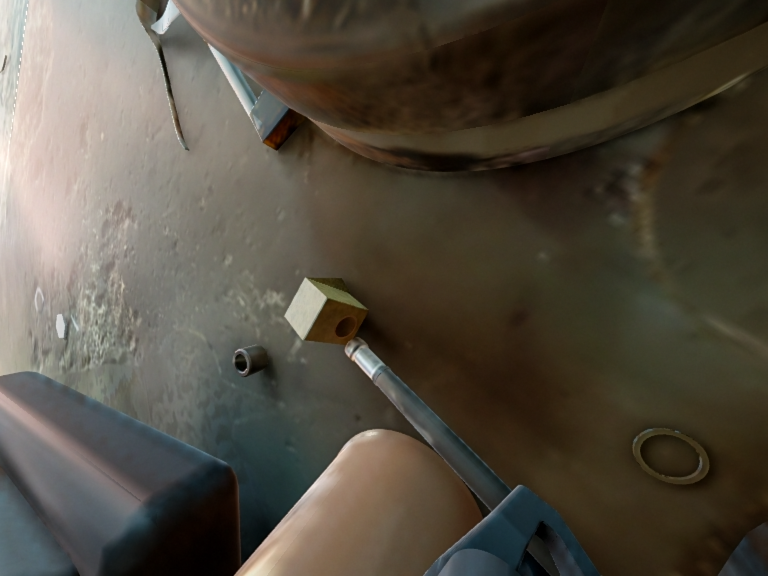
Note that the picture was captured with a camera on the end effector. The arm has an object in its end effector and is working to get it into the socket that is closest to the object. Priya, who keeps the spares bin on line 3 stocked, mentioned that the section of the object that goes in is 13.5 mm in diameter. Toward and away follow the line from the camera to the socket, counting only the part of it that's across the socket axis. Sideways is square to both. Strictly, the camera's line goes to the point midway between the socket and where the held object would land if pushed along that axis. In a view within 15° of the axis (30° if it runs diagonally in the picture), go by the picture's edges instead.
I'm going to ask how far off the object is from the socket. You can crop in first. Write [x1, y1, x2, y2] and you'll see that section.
[270, 300, 390, 420]
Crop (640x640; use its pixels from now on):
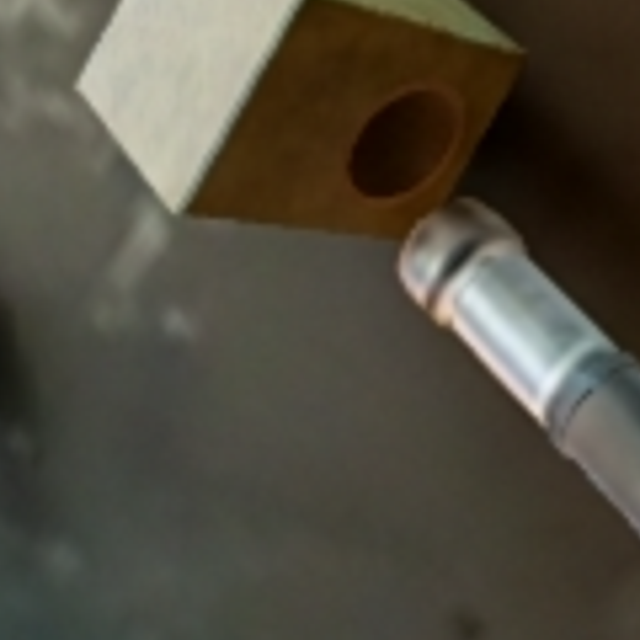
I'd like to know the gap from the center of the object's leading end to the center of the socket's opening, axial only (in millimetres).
9.9 mm
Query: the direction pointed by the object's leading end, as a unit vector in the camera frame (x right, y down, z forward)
[-0.64, -0.44, 0.63]
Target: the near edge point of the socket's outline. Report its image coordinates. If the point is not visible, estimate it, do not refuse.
x=374, y=114
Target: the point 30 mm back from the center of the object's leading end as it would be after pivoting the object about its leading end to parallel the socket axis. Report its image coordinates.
x=595, y=400
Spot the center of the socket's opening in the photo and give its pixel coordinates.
x=404, y=144
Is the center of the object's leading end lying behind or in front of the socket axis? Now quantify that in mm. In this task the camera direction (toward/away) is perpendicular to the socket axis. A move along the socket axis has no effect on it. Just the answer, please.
behind, 5.6 mm
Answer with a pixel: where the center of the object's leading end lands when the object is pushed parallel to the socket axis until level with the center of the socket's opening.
x=396, y=193
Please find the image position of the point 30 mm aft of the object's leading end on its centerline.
x=595, y=401
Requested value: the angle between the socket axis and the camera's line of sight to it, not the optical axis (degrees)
49 degrees
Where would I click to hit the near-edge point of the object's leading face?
x=416, y=216
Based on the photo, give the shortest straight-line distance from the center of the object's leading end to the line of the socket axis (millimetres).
7.5 mm
